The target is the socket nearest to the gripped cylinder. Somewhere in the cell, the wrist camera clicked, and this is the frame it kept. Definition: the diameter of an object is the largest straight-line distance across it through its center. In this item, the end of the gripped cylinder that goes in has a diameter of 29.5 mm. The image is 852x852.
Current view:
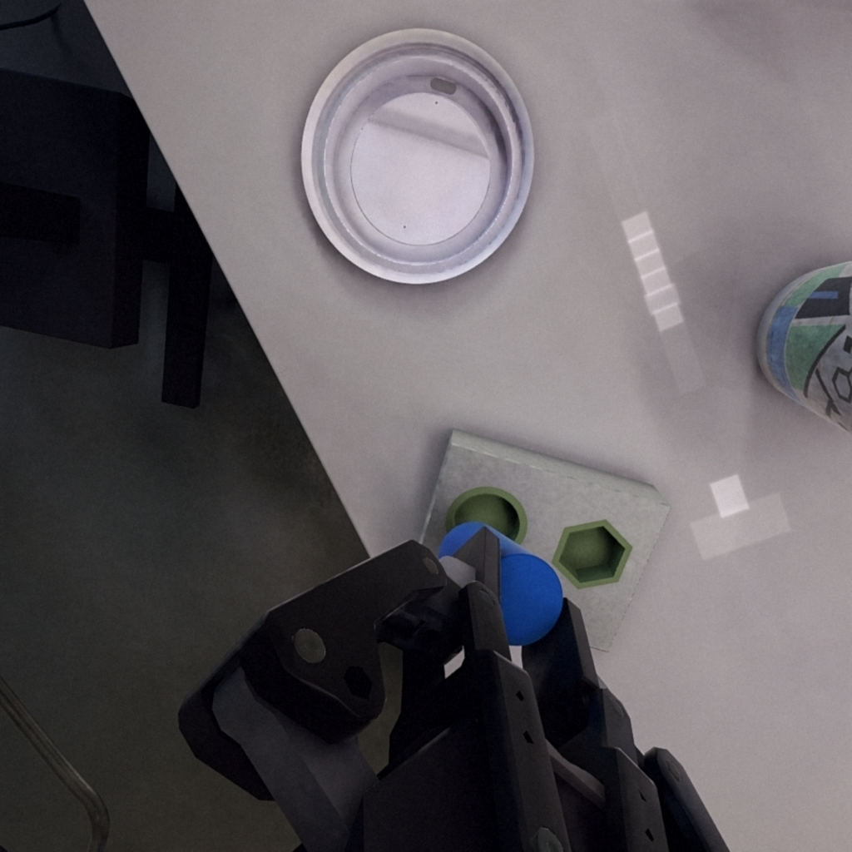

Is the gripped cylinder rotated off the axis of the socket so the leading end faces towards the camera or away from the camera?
Away
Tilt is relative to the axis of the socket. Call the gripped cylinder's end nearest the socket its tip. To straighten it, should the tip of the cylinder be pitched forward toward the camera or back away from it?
The tip should be pitched forward toward the camera.
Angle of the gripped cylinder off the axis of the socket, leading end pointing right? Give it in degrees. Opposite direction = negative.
-14
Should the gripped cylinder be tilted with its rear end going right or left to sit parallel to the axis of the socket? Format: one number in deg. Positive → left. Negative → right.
14
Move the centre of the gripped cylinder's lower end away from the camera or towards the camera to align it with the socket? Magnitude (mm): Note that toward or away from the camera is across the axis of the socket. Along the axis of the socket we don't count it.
Towards, 7 mm
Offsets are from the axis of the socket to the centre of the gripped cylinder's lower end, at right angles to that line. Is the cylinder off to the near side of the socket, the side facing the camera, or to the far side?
far
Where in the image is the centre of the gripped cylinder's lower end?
(472, 556)
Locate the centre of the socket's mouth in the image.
(486, 524)
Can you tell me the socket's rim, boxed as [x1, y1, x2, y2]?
[452, 493, 519, 554]
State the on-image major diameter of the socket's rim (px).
67 px
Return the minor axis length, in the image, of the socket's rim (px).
60 px
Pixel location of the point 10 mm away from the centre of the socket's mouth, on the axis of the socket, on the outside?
(486, 534)
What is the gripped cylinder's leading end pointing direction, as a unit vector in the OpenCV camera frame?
[-0.16, 0.00, 0.99]
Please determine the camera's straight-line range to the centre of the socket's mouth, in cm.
25.0 cm
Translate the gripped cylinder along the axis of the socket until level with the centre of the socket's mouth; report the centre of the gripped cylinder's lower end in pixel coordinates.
(472, 537)
